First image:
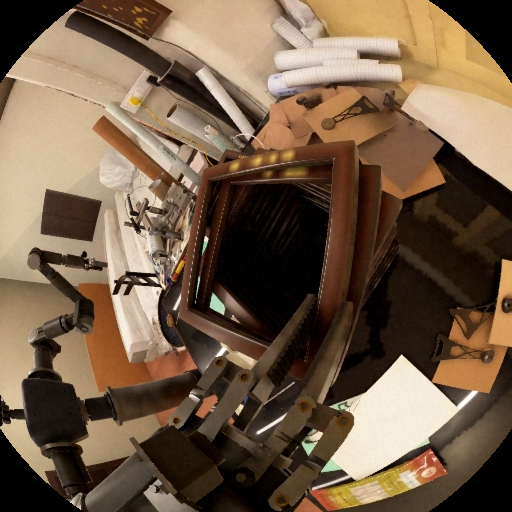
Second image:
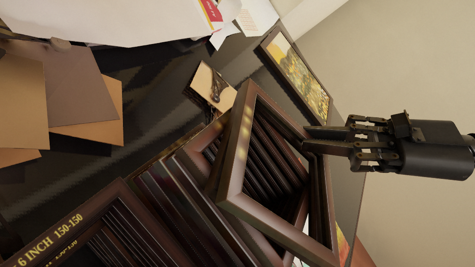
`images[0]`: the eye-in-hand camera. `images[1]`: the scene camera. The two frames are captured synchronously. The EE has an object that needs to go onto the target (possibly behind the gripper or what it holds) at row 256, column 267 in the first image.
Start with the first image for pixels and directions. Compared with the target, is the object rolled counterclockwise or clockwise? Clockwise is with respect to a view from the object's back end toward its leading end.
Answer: counterclockwise

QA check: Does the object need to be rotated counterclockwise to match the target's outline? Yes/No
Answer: No

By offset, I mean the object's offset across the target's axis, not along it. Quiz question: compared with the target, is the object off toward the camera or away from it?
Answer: Away from it
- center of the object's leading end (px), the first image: x=255, y=250
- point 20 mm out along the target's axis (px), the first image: x=253, y=253
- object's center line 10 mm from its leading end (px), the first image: x=248, y=248
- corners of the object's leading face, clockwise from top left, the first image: x=212, y=173, x=358, y=149, x=326, y=379, x=188, y=317
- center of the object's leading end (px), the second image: x=283, y=172
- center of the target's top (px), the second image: x=281, y=168
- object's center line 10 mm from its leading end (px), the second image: x=289, y=169
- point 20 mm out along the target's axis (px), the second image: x=294, y=162
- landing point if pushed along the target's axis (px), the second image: x=279, y=173
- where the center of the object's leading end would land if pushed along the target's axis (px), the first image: x=258, y=251

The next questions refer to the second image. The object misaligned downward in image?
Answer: Yes
